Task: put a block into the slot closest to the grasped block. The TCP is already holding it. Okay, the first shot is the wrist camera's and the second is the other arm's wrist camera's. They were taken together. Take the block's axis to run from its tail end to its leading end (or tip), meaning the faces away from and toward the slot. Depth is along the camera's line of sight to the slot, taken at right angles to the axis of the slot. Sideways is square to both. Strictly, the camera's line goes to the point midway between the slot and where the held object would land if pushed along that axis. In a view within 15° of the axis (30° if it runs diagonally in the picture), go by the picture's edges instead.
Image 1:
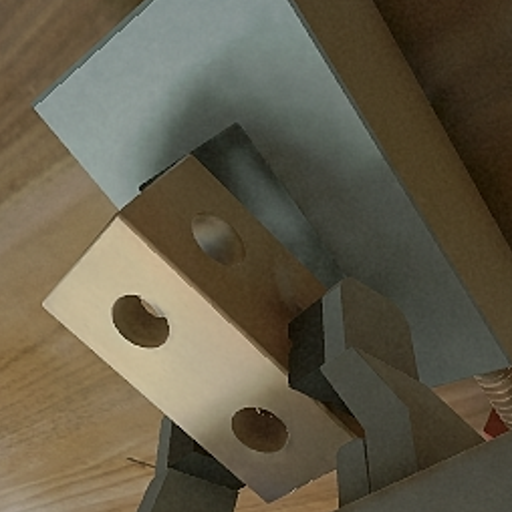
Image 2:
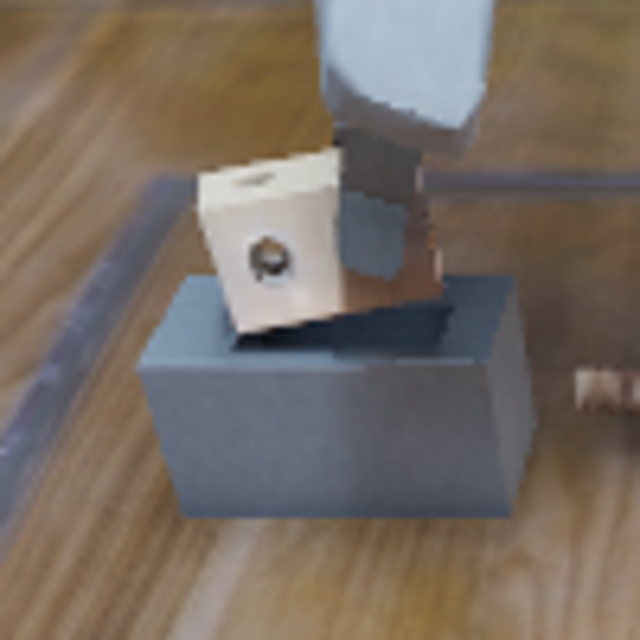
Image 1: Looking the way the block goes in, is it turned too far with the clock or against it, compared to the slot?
Against it

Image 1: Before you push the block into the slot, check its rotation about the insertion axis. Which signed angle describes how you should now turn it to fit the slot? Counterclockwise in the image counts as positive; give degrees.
-13°

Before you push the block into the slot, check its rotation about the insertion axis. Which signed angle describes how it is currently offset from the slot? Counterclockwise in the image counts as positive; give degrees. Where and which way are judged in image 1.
+13°

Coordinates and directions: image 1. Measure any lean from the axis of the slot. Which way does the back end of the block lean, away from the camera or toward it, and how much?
Toward the camera, 4 degrees.

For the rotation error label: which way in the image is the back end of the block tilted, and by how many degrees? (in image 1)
Left, 3°

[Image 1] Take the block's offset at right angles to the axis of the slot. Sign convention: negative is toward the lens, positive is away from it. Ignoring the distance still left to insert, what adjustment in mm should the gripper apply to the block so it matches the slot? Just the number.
-2.2

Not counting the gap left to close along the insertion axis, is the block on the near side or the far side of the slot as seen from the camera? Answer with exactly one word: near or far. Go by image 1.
far

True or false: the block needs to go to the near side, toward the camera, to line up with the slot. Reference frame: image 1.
True
